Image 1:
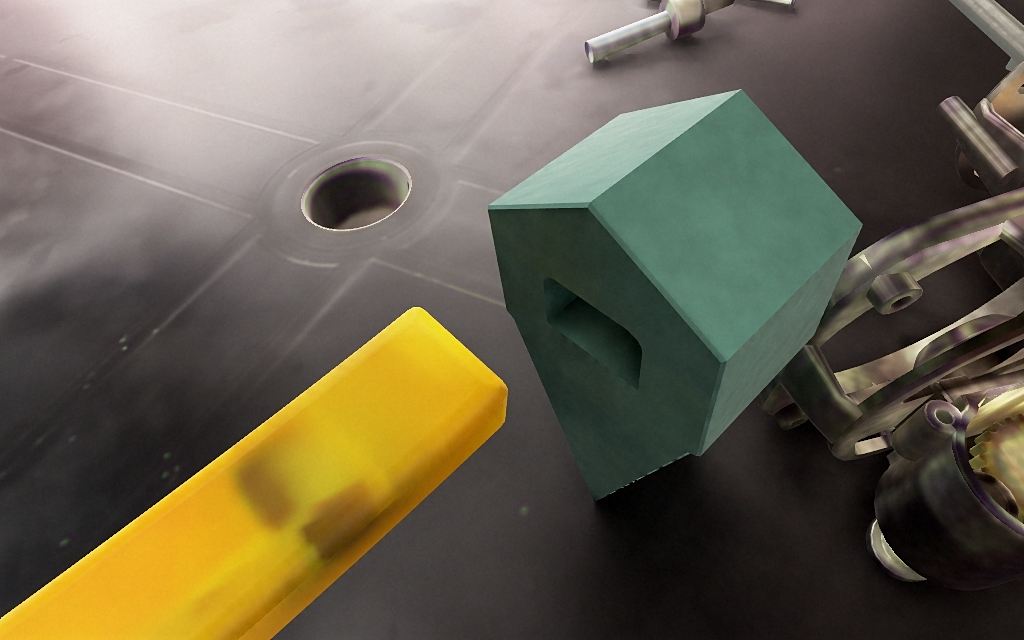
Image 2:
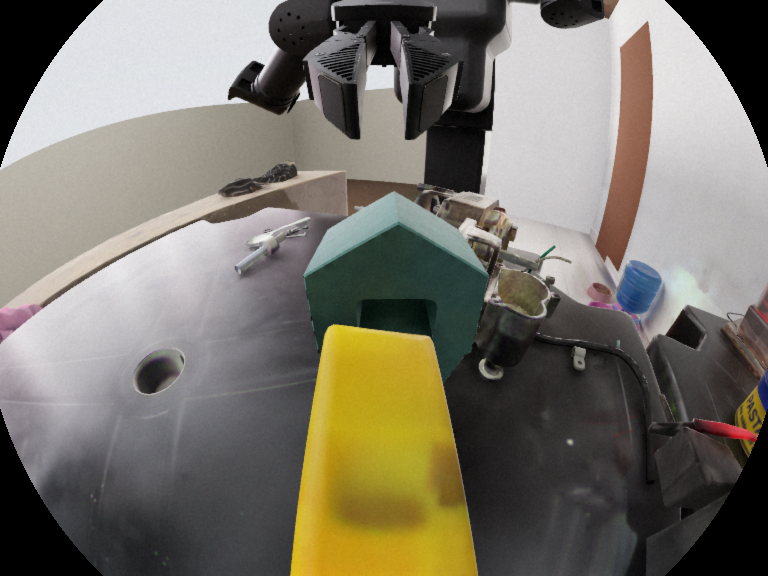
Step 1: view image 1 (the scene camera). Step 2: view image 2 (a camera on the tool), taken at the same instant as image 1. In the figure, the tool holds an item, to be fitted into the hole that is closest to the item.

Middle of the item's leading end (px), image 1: [467, 358]
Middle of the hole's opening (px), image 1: [590, 330]
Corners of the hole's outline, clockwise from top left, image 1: [541, 270], [643, 340], [638, 390], [547, 322]
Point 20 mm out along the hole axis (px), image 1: [507, 401]
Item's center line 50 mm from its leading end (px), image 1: [163, 596]
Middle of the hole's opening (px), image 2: [396, 320]
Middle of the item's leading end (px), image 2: [376, 349]
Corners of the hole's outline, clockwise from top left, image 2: [354, 299], [438, 298], [433, 338], [358, 339]
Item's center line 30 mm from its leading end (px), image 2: [372, 498]
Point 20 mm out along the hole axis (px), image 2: [398, 372]
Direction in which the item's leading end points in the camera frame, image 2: [0.00, -0.51, 0.86]
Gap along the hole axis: 22.6 mm
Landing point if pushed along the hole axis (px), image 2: [379, 289]
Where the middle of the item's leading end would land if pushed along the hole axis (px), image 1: [568, 277]

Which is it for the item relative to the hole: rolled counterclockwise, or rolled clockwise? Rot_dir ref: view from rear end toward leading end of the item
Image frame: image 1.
Clockwise

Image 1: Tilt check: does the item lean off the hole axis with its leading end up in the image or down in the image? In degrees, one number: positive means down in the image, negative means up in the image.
0

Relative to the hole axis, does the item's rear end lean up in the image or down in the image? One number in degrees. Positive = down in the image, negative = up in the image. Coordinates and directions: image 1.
0

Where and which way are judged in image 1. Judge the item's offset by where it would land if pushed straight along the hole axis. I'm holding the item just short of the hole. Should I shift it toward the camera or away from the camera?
I should shift it away from the camera.

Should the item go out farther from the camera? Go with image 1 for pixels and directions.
Yes

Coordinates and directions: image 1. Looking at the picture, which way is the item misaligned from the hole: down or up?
Up
